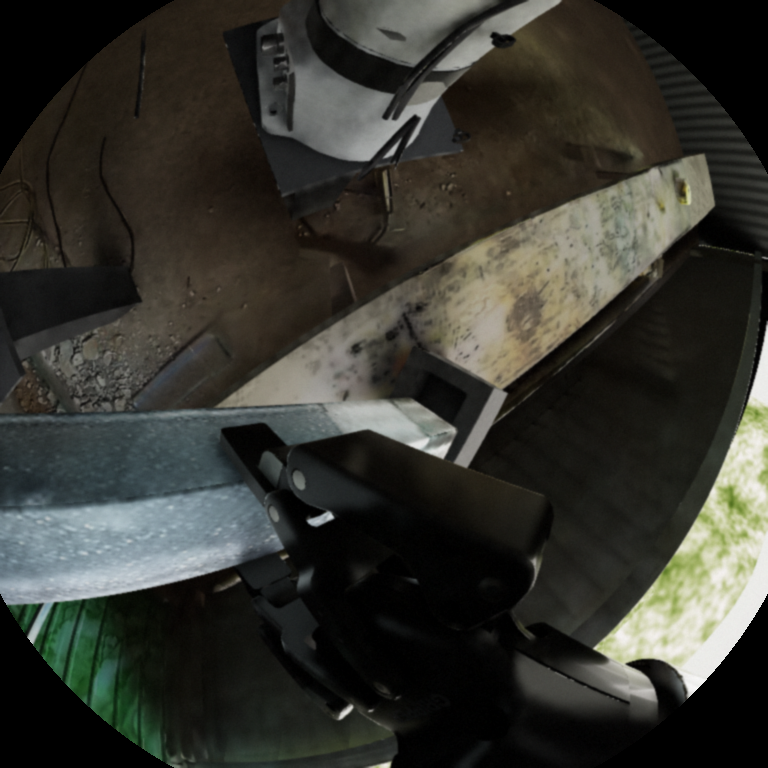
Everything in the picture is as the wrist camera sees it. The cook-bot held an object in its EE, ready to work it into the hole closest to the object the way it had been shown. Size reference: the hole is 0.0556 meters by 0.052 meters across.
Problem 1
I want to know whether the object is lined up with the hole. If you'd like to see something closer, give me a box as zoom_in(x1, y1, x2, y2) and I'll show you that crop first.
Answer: zoom_in(210, 250, 660, 700)
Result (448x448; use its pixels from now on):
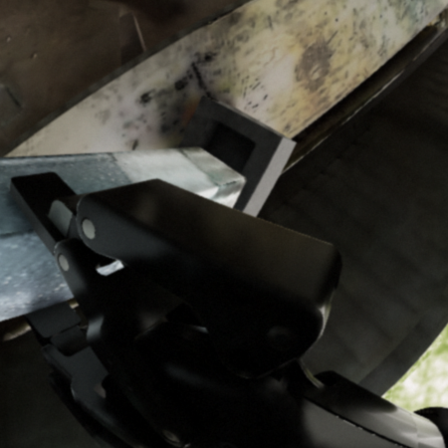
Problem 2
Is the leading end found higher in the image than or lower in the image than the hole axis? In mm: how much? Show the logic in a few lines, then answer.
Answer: Leading end at [207, 190], hole at [218, 158]
Gap along the axis ≈ 22.8 mm
Pushed straight in, it lands at [223, 190]
Its miss has a component of 32.1 px down in the image
Scale that way ≈ 1.18 px/mm
Offset = 32.1 / 1.18 = 27.2 mm
=> lower, 27.2 mm
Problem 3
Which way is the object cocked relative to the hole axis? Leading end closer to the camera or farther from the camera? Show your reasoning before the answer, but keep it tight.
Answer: Leading end at [207, 190]
50 mm back along its center line: [165, 202]
If it were straight, that would be at [163, 191]
The difference has a component of 1.9 px closer to the camera
At about 1.13 px/mm, that's 1.9 / 1.13 = 1.7 mm
Its tail end leans asin(1.7 / 50) = 2° that way, so its leading end points farther from the camera
=> farther
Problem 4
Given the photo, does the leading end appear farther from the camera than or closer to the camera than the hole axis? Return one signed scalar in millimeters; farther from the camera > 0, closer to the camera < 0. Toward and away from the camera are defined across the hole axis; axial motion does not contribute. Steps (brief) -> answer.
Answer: Leading end at [207, 190], hole at [218, 158]
Gap along the axis ≈ 22.8 mm
Pushed straight in, it lands at [223, 190]
Its miss has a component of 7.1 px closer to the camera
Scale that way ≈ 0.99 px/mm
Offset = 7.1 / 0.99 = 7.2 mm
=> -7.2
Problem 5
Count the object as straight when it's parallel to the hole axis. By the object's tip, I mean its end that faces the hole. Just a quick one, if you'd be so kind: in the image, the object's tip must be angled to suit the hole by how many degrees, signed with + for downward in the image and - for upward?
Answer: +8°
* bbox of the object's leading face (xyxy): [173, 145, 247, 235]
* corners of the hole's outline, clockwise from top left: [210, 116], [256, 142], [225, 201], [184, 170]
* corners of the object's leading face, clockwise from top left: [197, 145], [247, 178], [217, 235], [173, 200]
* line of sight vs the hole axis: 33°
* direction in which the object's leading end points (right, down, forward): [0.64, 0.00, 0.77]
